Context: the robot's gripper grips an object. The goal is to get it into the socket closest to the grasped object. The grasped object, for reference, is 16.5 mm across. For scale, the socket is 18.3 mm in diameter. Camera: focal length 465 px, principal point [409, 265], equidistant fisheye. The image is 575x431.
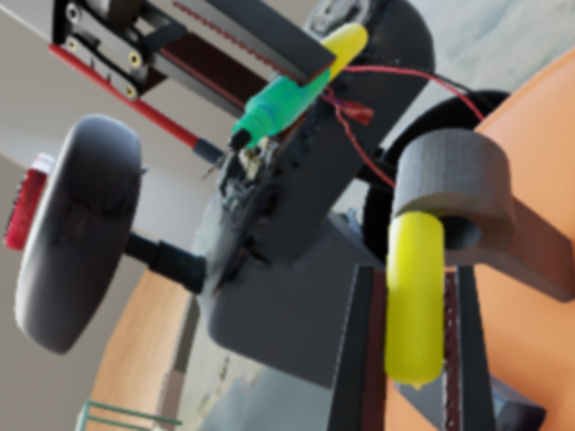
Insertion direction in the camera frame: [0.09, -0.83, 0.55]
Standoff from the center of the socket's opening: 3 mm
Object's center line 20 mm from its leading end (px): [415, 283]
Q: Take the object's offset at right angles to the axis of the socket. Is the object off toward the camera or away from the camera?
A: toward the camera
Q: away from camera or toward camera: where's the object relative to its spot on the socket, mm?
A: toward camera, 6 mm
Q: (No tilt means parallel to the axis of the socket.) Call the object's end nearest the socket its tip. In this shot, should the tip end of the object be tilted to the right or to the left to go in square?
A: It should be tilted to the right.
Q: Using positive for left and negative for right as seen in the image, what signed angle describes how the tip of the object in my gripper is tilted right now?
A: 3°
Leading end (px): [416, 228]
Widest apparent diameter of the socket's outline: 57 px
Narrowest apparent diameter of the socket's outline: 35 px
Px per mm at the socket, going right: 3.1
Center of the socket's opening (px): [452, 233]
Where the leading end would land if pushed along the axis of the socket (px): [417, 220]
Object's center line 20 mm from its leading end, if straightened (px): [411, 282]
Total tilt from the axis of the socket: 3°
